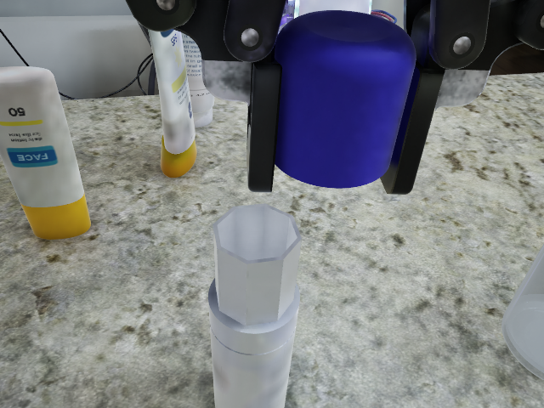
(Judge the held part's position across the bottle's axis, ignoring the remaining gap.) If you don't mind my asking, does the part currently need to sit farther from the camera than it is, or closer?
closer

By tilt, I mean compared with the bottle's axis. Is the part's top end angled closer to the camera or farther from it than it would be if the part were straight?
It's angled closer to the camera.

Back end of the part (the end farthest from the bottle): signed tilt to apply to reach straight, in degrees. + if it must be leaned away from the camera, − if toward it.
2°

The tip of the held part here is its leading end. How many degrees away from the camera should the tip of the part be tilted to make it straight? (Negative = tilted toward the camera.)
-2°

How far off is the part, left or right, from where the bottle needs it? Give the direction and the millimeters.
20 mm right

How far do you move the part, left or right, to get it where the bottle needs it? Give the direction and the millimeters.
20 mm left

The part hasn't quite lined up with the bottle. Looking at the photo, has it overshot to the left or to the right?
It has overshot to the right.
